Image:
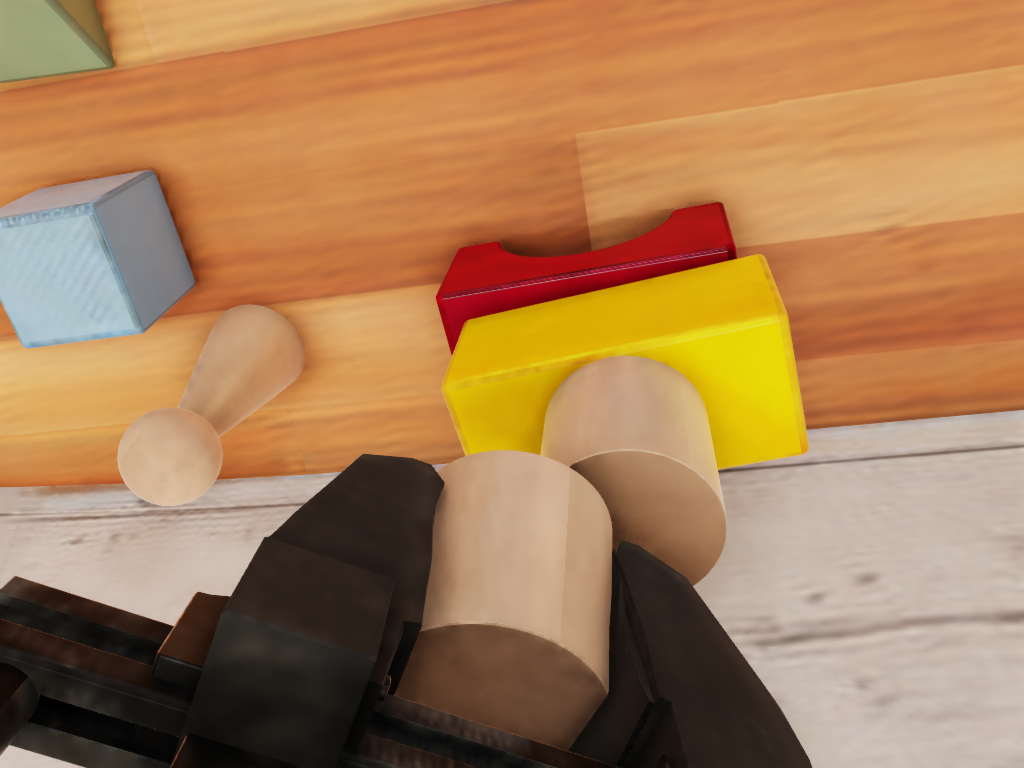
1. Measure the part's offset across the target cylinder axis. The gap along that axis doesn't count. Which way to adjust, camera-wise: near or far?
Far.
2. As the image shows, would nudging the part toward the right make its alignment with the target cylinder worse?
No
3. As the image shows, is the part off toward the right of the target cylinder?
No
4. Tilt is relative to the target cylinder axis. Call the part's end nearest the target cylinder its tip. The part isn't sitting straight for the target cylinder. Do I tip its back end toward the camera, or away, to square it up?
Toward
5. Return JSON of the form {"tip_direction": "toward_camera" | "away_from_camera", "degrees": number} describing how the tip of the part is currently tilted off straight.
{"tip_direction": "toward_camera", "degrees": 6}
